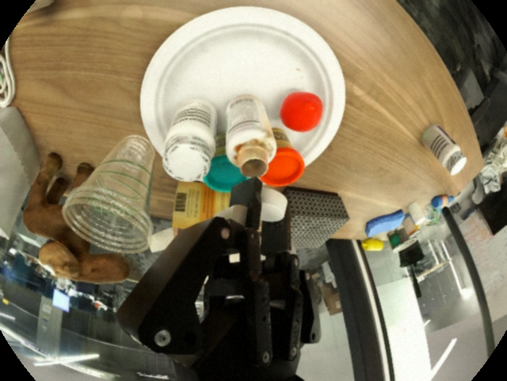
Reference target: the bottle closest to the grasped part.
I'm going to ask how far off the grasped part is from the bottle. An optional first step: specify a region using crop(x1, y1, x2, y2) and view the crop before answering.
crop(200, 140, 300, 240)
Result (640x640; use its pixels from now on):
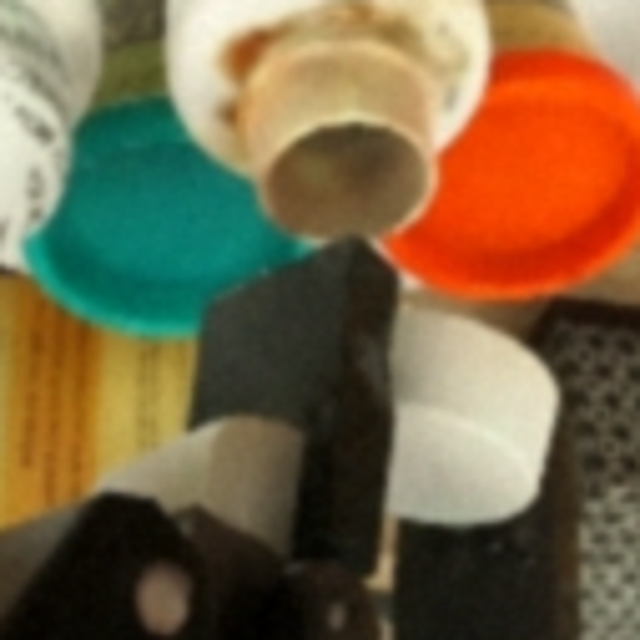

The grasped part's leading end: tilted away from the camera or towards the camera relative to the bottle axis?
Towards

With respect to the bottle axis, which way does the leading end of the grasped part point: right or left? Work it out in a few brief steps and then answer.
Leading end at (434, 377)
10 mm back along its center line: (414, 458)
If it were straight, that would be at (447, 453)
The difference has a component of 33.2 px left
At about 9.61 px/mm, that's 33.2 / 9.61 = 3.5 mm
Its back end leans asin(3.5 / 10) = 20° that way, so its leading end points right
Answer: Right

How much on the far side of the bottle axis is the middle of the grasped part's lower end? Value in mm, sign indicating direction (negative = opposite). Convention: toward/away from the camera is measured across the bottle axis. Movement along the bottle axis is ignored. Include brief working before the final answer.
Leading end at (434, 377), bottle at (347, 185)
Gap along the axis ≈ 24.2 mm
Pushed straight on, it lands at (406, 218)
Its miss has a component of 41.8 px away from the camera
Scale that way ≈ 6.03 px/mm
Offset = 41.8 / 6.03 = 6.9 mm
Answer: 6.9

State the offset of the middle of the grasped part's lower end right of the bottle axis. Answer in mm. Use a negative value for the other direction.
6.3

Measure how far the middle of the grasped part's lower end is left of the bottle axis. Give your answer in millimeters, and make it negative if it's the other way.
-6.3

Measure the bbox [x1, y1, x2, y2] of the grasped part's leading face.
[312, 304, 557, 439]

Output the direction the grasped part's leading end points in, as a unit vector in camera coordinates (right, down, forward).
[0.24, -0.82, 0.51]

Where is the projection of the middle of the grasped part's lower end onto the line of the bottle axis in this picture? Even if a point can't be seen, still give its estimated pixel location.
(369, 346)
